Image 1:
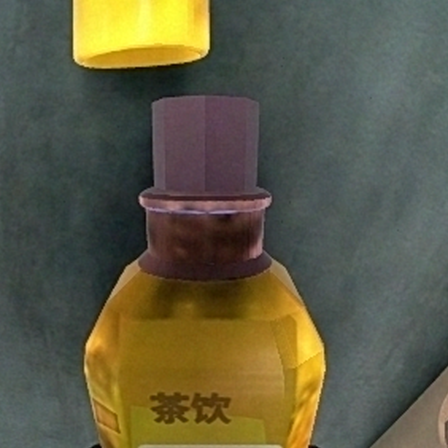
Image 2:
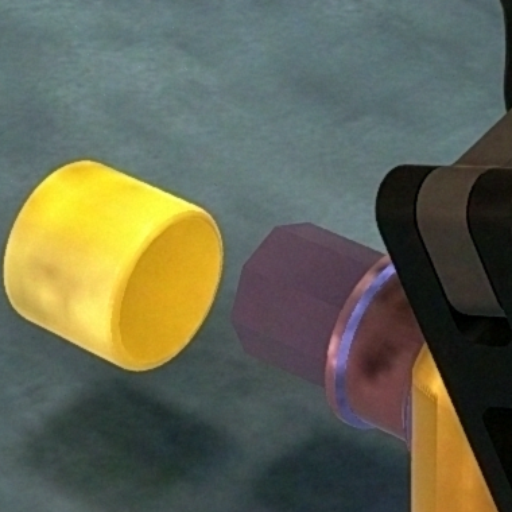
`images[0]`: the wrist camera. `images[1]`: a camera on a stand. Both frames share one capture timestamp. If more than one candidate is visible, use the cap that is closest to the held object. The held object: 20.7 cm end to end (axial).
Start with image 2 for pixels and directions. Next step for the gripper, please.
Move the held object 8.2 mm down in the image and 11.6 mm closer to the camera. Then guide it straight in.
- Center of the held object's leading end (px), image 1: (205, 100)
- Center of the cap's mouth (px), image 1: (141, 58)
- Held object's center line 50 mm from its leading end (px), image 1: (204, 289)
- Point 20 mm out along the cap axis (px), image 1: (143, 136)
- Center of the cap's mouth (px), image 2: (169, 291)
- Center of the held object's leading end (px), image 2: (276, 287)
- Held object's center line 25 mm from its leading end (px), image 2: (393, 339)
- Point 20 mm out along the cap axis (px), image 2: (262, 335)
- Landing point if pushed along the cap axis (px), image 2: (224, 263)
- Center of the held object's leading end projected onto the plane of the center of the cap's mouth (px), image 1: (205, 56)
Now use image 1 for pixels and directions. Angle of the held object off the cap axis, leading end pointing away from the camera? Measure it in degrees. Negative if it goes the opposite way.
1
